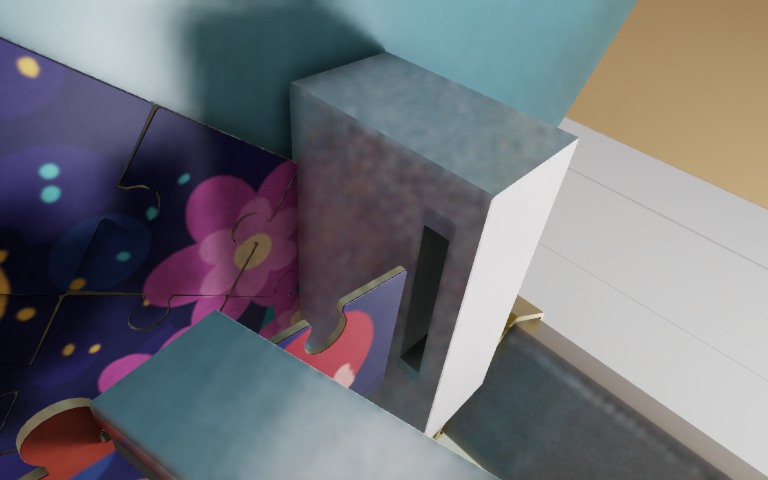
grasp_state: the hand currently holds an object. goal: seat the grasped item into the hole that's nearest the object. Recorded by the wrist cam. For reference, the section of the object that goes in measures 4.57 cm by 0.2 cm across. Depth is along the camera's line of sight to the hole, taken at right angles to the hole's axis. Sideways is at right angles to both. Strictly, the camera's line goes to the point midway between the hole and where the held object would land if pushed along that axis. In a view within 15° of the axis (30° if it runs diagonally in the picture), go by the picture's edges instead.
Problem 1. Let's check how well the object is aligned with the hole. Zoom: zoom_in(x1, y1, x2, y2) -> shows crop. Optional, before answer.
zoom_in(270, 170, 520, 420)
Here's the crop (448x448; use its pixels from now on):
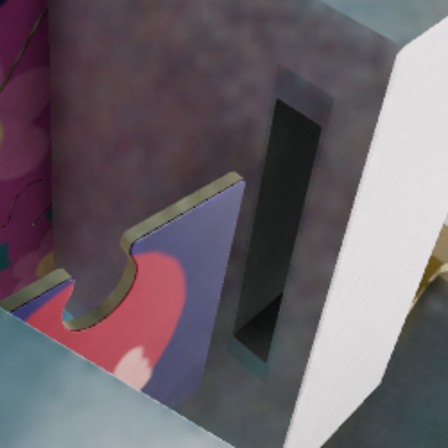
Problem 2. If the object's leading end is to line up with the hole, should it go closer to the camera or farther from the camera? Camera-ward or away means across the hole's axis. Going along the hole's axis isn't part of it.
Closer
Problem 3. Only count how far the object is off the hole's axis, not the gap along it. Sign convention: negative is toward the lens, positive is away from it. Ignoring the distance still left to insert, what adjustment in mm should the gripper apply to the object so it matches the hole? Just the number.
-3.6
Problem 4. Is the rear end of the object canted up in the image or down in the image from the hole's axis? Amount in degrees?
5 deg up
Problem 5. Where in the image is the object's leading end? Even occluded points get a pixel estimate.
(215, 291)
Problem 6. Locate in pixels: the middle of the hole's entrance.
(270, 246)
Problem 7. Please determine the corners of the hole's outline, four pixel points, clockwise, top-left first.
(276, 97), (322, 127), (266, 364), (232, 336)
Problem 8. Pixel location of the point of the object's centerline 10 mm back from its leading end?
(161, 326)
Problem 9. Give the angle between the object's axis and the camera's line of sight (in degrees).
59
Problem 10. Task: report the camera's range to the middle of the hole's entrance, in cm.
12.7 cm
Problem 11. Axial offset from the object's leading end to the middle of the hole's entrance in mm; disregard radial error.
9.5 mm
